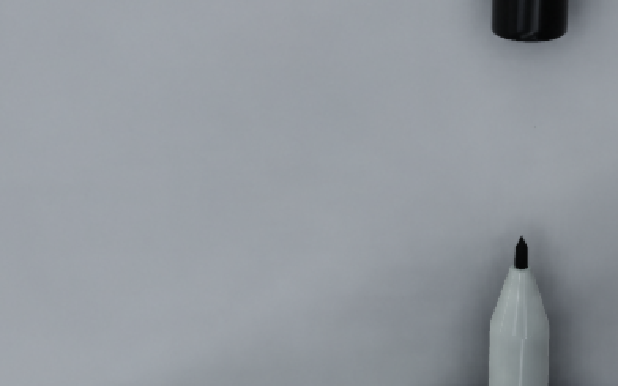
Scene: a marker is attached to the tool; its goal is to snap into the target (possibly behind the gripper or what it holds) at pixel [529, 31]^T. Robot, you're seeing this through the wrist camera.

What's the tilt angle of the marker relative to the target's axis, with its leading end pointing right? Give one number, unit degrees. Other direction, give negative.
0
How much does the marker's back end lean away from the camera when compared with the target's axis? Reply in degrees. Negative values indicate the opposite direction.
-7
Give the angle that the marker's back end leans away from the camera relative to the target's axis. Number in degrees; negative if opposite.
-7
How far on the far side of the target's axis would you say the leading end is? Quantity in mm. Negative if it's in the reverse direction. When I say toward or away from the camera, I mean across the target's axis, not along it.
0.1
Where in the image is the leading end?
[521, 234]
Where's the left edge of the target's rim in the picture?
[496, 30]
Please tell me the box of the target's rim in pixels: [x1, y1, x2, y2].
[496, 22, 562, 40]
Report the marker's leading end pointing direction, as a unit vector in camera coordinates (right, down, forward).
[-0.01, -0.97, -0.24]
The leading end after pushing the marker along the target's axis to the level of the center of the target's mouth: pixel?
[527, 31]
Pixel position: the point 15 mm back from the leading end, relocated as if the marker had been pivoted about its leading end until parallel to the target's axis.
[519, 323]
